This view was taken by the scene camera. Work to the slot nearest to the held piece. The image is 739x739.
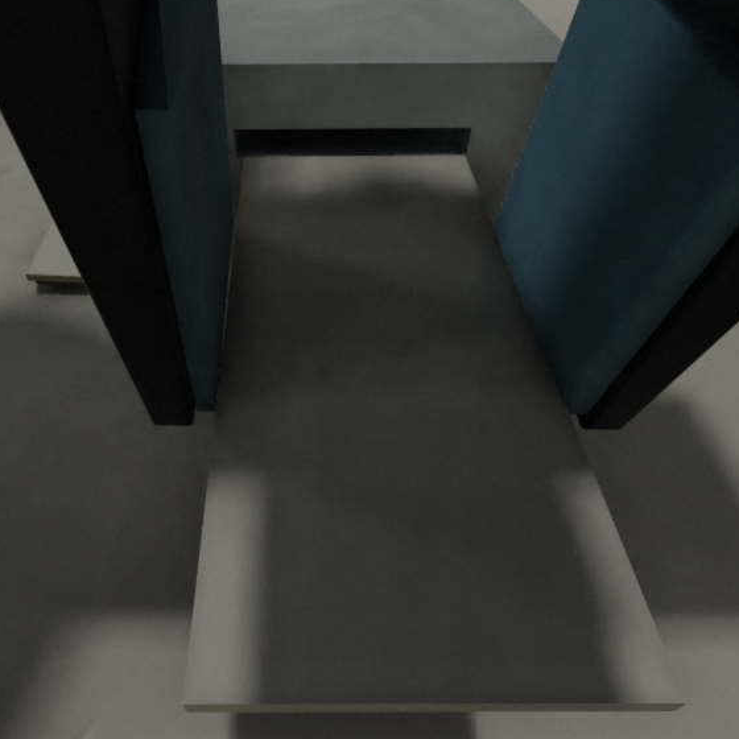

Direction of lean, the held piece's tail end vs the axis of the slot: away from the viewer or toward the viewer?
Away
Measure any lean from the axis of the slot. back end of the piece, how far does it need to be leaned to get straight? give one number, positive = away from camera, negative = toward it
-2.4°
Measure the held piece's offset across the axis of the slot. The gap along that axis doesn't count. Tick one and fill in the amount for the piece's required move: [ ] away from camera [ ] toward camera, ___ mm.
Toward camera, 1.8 mm
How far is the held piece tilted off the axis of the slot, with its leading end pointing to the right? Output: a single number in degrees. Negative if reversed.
1.3
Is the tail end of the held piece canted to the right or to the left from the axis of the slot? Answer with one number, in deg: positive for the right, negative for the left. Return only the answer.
-1.3
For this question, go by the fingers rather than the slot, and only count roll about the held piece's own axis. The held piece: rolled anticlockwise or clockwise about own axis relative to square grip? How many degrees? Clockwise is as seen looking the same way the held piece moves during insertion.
Anticlockwise, 1.6 degrees
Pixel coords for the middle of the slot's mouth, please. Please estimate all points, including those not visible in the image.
[352, 142]
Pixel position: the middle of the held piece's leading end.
[353, 161]
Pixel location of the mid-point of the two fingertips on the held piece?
[375, 307]
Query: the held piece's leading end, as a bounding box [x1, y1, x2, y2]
[244, 154, 464, 168]
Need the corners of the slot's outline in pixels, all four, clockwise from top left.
[233, 129], [471, 127], [465, 155], [235, 157]
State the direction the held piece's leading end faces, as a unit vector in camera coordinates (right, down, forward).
[0.00, -0.64, 0.77]
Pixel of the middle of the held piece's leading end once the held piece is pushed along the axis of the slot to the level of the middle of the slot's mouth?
[352, 152]
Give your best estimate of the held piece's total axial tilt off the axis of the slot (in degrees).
2.8 degrees
